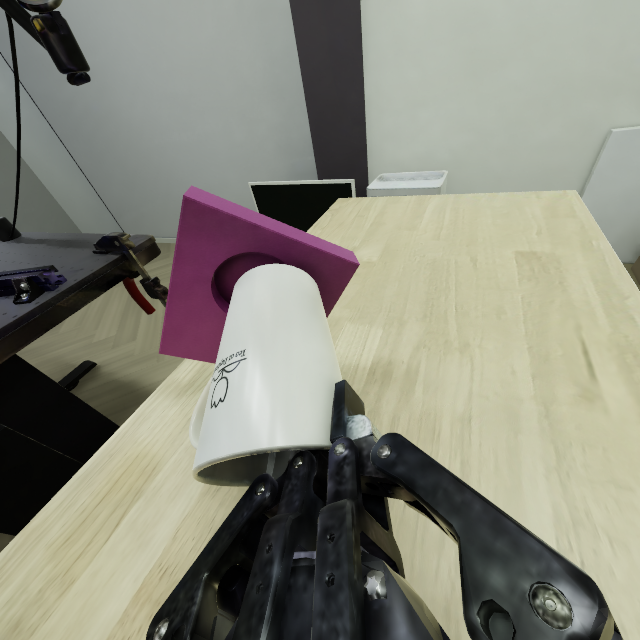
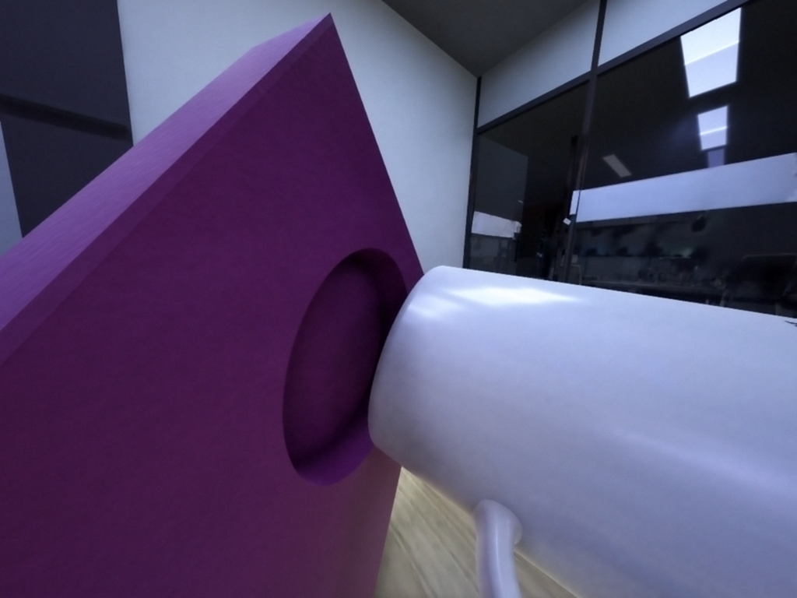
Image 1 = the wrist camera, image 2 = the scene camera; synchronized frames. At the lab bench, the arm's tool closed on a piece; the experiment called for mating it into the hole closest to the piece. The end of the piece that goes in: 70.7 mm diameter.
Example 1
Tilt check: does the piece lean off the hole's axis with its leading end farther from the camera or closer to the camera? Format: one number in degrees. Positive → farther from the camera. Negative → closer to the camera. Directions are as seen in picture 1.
-11
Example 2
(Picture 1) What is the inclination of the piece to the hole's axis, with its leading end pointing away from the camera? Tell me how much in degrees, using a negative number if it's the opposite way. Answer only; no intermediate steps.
-11
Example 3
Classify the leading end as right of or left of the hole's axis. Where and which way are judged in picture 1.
right
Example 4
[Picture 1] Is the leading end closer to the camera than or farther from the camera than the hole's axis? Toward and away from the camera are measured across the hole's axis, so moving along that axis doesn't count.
closer
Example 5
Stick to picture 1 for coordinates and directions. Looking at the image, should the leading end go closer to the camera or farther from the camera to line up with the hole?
farther
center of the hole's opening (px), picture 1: [256, 291]
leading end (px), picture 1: [277, 294]
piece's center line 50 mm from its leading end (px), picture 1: [277, 346]
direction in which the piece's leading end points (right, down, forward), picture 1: [-0.10, -0.78, 0.62]
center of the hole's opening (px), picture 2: [372, 356]
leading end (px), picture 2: [415, 350]
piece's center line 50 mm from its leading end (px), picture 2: [562, 410]
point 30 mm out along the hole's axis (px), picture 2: [463, 376]
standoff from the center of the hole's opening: 9.5 mm
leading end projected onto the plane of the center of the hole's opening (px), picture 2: [393, 345]
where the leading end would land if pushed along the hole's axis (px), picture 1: [277, 288]
